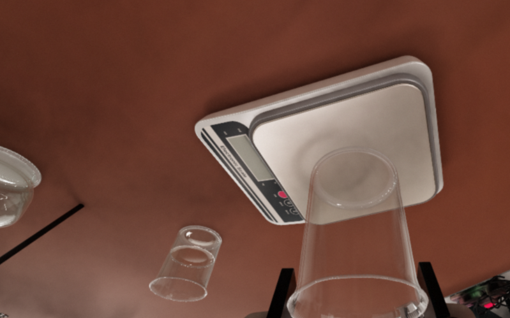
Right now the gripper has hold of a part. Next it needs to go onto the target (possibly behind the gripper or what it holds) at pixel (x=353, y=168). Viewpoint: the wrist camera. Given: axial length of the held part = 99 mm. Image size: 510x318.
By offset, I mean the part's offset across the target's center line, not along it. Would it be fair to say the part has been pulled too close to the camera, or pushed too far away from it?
pulled
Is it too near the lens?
Yes
